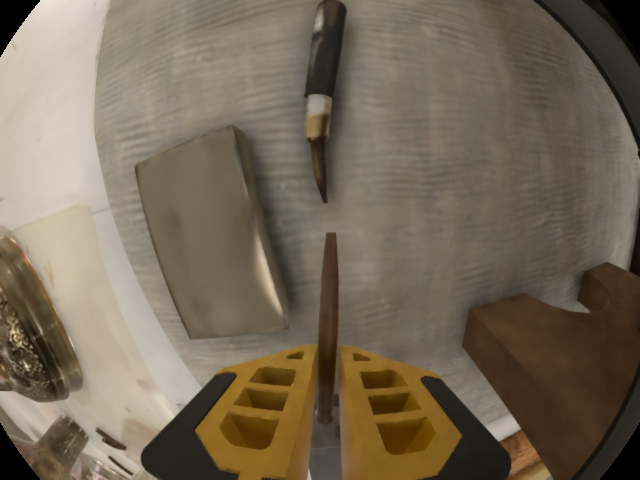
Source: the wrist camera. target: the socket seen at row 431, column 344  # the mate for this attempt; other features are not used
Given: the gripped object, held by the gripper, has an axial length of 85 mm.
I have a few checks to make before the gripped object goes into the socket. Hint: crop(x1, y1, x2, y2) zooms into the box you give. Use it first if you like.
crop(260, 350, 380, 470)
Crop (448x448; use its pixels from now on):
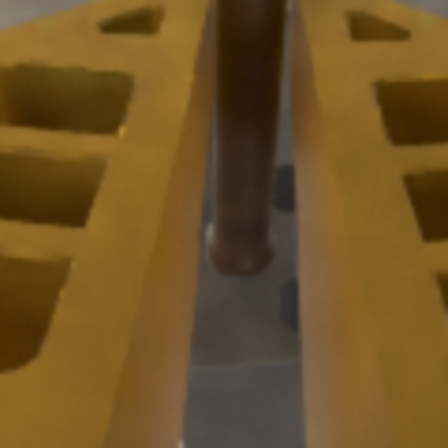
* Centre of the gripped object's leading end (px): (240, 254)
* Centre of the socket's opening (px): (315, 302)
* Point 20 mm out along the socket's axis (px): (317, 222)
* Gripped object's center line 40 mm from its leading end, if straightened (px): (223, 20)
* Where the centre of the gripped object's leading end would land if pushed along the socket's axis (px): (245, 326)
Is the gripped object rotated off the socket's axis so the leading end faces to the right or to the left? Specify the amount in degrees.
Left, 4 deg
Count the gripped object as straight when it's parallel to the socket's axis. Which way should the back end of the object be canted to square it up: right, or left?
It should be canted left.
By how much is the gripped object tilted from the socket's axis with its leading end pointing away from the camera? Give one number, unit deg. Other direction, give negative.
0
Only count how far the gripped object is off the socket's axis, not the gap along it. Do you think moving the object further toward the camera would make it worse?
Yes
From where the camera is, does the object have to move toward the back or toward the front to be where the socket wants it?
back
